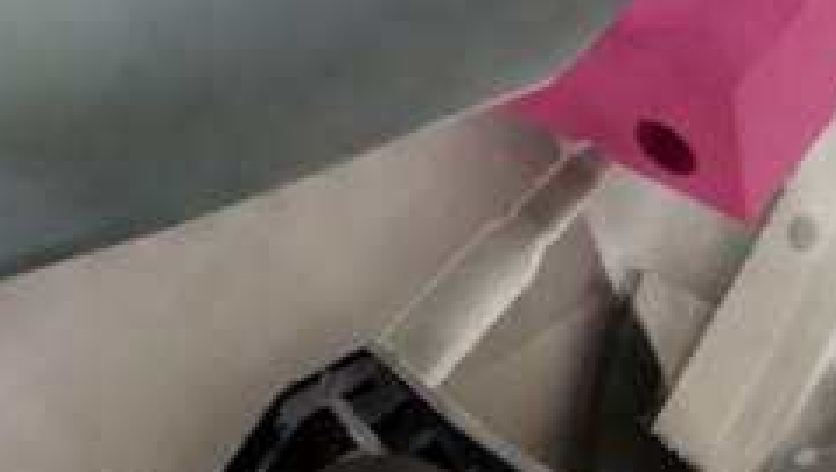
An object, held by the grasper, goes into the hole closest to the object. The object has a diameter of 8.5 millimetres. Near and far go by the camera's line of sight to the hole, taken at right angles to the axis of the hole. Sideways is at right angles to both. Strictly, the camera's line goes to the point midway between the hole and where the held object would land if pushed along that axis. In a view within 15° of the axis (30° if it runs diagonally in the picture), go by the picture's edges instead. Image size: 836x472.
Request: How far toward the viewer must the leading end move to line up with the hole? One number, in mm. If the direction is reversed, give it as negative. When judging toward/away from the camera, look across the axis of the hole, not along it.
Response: 8.8
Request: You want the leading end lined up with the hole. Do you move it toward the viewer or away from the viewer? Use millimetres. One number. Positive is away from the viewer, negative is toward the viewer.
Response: -8.8
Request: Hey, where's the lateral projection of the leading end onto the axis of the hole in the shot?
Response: (653, 162)
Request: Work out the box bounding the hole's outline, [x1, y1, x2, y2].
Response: [634, 119, 696, 176]
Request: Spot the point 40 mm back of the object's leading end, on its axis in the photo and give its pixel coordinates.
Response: (391, 380)
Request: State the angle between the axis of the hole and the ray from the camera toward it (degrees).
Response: 61.2°
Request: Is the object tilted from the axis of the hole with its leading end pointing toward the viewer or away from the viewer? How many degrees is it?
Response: away, 1.3°
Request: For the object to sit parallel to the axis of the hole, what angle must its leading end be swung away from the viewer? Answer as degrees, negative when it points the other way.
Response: -1.3
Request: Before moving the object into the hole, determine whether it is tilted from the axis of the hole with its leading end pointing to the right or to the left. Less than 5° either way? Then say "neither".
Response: neither
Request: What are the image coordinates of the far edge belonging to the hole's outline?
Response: (653, 161)
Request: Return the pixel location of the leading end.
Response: (596, 156)
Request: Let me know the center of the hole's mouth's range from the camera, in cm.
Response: 19.6 cm
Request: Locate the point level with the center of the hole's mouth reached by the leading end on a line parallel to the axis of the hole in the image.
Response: (608, 142)
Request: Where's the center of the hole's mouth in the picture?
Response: (665, 148)
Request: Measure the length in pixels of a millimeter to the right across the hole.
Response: 8.0
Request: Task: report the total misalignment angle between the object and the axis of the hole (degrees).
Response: 1.6°
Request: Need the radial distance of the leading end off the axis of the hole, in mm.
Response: 10.6 mm
